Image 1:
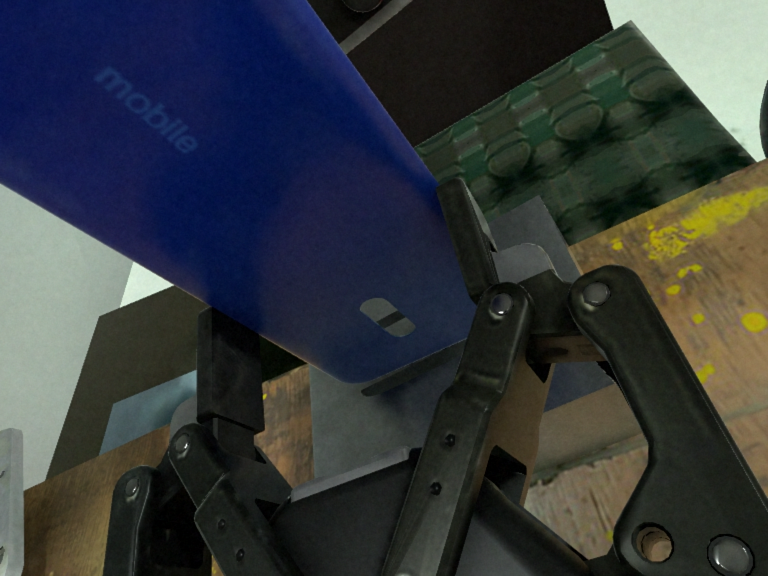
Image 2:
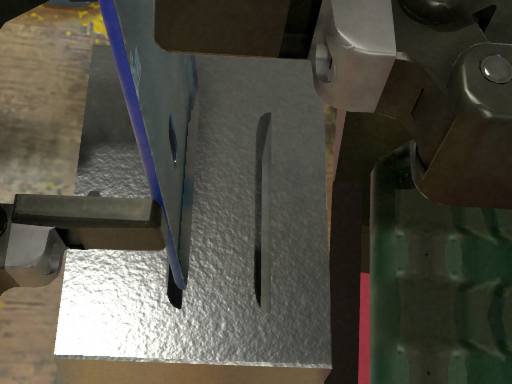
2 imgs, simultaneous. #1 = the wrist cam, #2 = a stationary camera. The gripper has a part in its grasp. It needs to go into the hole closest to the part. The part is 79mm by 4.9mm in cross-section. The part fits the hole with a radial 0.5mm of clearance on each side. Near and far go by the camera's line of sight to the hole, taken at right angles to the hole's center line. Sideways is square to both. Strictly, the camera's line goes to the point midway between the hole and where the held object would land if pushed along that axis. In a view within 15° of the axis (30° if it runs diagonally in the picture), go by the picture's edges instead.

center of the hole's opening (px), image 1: (445, 356)
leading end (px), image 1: (432, 350)
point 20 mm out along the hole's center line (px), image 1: (419, 332)
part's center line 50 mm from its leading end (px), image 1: (365, 293)
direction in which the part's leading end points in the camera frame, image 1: [0.50, 0.45, 0.74]
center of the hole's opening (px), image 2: (179, 201)
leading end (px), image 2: (187, 190)
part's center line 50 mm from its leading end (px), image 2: (175, 119)
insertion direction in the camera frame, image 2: [-0.09, 0.46, 0.88]
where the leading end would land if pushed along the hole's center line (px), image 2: (187, 193)
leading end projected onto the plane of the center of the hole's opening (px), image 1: (436, 353)
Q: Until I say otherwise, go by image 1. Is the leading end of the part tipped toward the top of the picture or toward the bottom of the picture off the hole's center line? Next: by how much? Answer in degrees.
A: up, 0.6°
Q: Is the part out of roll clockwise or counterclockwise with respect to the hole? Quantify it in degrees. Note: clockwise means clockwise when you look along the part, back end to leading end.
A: clockwise, 0.8°
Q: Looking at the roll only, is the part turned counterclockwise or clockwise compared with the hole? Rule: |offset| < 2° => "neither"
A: neither
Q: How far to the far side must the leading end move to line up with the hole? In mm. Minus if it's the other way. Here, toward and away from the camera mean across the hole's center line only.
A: -4
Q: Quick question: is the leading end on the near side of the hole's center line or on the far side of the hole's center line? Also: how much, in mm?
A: far side, 4 mm
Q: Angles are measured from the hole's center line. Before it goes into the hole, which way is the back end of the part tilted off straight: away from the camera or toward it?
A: The back end is tilted 5.9° toward the camera.
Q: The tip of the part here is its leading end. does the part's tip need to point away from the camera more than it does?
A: no
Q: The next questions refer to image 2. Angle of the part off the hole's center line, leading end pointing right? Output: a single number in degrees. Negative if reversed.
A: 5.5
